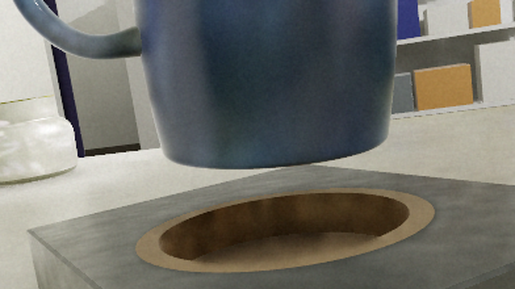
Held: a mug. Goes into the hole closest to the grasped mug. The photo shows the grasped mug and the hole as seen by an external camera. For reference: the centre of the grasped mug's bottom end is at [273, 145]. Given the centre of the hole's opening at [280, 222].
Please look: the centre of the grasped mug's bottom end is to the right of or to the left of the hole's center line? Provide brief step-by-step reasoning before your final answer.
Leading end at [273, 145], hole at [280, 222]
Gap along the axis ≈ 19.2 mm
Pushed straight in, it lands at [284, 221]
Its miss has a component of 3.7 px to the right
Scale that way ≈ 4.05 px/mm
Offset = 3.7 / 4.05 = 0.9 mm
Final answer: right
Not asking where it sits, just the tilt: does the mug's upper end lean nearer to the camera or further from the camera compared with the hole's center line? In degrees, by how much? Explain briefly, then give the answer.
If it were straight, the mug would be seen about 83° from end-on
It's seen about 80° from end-on
Its upper end leans 83 - 80 = 3° nearer to the camera, so its leading end points further from the camera
Final answer: nearer, 3°
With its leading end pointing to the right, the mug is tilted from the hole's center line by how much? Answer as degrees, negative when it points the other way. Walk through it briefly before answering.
Leading end at [273, 145]
30 mm back along its center line: [264, 18]
If it were straight, that would be at [256, 19]
The difference has a component of 7.7 px to the right
At about 4.33 px/mm, that's 7.7 / 4.33 = 1.8 mm
Its upper end leans asin(1.8 / 30) = 3° that way, so its leading end points to the left
Final answer: -3
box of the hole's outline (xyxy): [158, 192, 409, 263]
